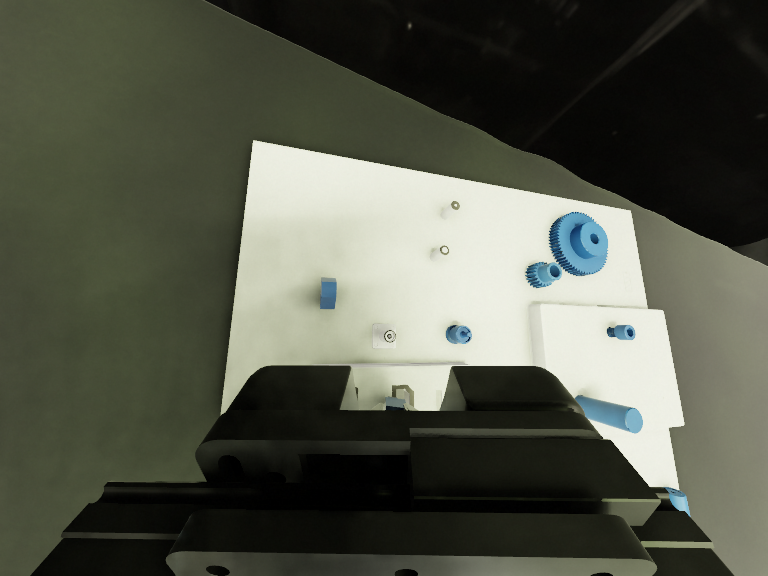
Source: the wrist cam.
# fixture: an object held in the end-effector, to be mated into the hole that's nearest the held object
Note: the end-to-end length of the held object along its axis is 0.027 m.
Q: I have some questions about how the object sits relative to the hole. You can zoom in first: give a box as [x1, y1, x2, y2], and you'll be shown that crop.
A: [340, 360, 440, 460]
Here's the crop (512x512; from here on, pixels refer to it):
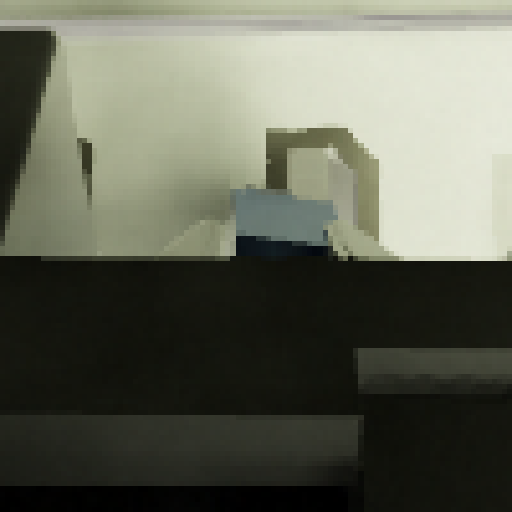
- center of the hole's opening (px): (322, 221)
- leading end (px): (268, 256)
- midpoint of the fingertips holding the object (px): (267, 251)
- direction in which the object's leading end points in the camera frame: [0.00, 0.13, 0.99]
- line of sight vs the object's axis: 18°
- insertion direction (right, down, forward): [-0.26, 0.17, 0.95]
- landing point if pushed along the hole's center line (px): (258, 247)
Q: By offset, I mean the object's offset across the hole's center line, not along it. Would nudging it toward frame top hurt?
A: No
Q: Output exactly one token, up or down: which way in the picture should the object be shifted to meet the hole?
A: up
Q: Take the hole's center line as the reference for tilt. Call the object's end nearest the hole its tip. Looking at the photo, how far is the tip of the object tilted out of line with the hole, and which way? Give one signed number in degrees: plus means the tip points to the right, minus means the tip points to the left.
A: 15°
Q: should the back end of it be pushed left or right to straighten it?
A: right
